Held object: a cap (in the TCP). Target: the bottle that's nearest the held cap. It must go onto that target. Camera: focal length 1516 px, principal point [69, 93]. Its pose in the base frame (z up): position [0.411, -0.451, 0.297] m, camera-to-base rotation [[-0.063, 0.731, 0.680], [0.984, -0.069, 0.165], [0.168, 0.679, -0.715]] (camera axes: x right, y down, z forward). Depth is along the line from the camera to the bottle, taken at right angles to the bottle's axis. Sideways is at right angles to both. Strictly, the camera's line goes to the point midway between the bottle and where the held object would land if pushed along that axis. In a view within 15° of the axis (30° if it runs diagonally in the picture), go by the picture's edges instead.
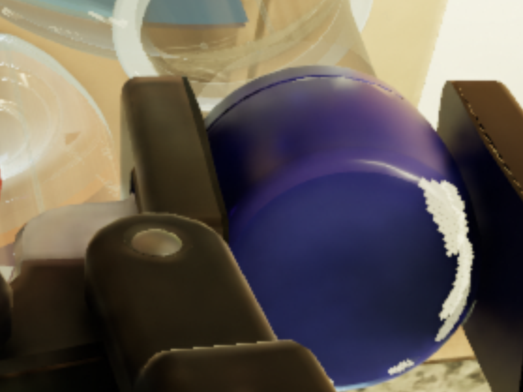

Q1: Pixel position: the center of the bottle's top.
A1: [283, 116]

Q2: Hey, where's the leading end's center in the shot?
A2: [306, 182]

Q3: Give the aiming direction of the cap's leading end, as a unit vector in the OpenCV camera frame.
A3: [-0.04, -0.40, 0.91]

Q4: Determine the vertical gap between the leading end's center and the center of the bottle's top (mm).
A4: 8.9

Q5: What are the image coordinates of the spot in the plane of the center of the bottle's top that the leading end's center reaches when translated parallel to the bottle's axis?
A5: [284, 127]

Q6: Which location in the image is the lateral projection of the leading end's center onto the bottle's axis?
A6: [305, 171]

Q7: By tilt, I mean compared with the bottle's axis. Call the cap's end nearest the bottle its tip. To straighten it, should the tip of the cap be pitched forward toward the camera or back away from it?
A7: The tip should be pitched forward toward the camera.

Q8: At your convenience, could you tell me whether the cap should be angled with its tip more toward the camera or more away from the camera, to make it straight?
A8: Toward

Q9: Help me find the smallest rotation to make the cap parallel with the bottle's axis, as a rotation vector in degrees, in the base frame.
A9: [-8, 19, 0]

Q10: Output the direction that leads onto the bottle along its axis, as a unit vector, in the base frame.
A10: [0.00, 0.00, -1.00]

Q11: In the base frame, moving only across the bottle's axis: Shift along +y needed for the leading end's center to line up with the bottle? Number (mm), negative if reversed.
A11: -0.4

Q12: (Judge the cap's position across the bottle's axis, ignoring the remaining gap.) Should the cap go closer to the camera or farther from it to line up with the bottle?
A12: Closer

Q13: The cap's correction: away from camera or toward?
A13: Toward the camera.

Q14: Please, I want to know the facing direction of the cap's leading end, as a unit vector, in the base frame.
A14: [0.33, 0.14, -0.93]

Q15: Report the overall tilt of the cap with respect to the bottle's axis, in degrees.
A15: 21
